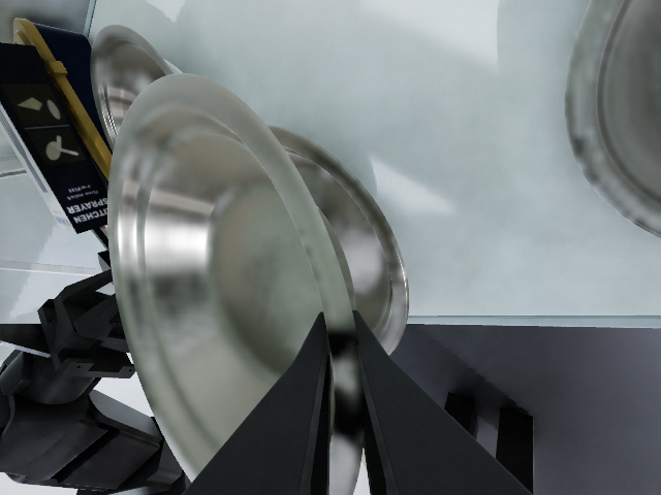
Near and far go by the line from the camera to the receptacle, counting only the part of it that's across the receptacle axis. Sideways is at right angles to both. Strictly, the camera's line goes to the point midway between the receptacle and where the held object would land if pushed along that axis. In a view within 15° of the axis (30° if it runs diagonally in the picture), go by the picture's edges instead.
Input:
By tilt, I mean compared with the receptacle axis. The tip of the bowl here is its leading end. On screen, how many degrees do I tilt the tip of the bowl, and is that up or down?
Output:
16°, up

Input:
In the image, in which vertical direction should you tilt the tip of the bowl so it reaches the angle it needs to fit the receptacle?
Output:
Up

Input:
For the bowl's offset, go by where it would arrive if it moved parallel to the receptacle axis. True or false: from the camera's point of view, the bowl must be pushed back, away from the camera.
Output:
True
